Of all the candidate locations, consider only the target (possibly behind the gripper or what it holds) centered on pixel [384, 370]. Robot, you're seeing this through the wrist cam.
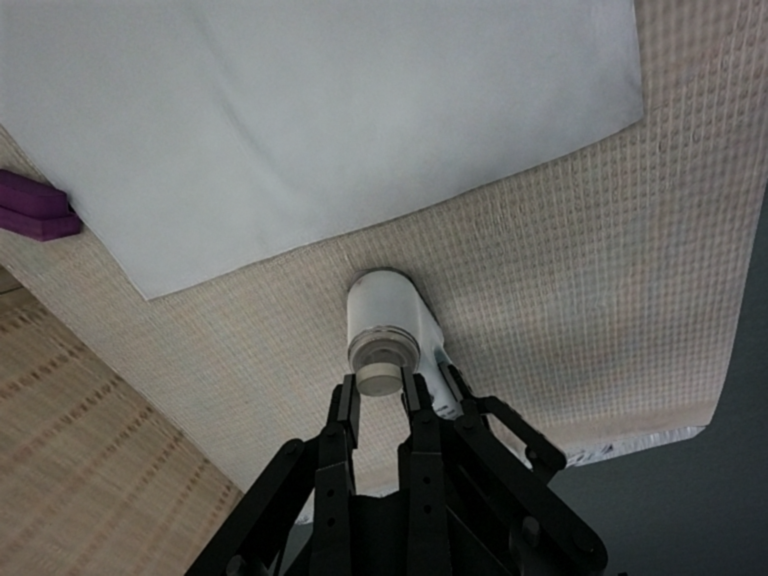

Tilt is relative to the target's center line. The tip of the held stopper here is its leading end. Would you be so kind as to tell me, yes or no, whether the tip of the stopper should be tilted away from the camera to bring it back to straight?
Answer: Yes

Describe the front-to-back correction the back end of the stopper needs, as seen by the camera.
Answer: Leaning toward the camera

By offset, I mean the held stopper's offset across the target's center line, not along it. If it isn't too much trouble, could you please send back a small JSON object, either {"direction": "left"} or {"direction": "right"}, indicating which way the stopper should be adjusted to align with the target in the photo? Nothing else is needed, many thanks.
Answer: {"direction": "right"}

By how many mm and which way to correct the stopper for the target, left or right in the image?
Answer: 3.5 mm right

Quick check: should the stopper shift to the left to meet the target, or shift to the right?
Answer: It should shift to the right.

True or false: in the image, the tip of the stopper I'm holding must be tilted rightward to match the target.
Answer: True

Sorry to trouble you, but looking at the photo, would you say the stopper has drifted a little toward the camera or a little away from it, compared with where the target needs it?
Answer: toward

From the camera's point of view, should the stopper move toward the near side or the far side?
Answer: Toward the far side.
